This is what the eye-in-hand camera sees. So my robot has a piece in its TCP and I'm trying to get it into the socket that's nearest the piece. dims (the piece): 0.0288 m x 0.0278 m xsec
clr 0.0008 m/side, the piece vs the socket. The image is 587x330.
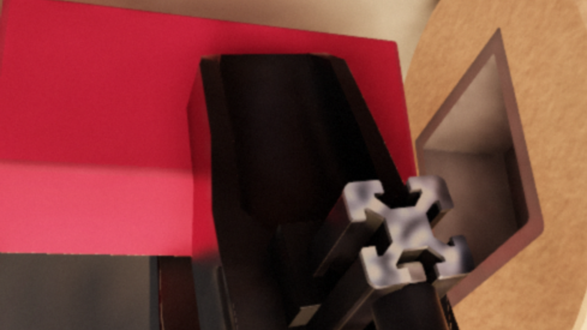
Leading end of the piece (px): (379,154)
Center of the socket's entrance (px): (468,179)
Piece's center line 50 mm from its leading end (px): (70,132)
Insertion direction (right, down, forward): [0.93, 0.09, 0.35]
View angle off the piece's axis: 69 degrees
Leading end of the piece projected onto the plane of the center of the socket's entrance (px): (439,159)
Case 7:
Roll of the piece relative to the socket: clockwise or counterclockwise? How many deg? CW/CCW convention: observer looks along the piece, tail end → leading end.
0 degrees
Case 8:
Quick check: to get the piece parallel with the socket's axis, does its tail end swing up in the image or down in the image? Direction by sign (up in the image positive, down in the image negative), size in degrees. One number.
1
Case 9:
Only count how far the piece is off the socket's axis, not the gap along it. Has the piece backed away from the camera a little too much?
Yes
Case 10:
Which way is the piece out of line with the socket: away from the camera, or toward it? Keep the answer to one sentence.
It is out of line away from the camera.
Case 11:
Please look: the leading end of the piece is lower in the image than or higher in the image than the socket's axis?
Higher
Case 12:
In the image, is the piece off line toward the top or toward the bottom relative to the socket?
Toward the top
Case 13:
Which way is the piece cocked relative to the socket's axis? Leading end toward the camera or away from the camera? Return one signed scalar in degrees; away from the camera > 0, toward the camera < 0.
1
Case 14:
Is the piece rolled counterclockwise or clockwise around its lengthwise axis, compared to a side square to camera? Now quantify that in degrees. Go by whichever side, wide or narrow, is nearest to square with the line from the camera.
Counterclockwise, 31 degrees
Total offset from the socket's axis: 12.1 mm
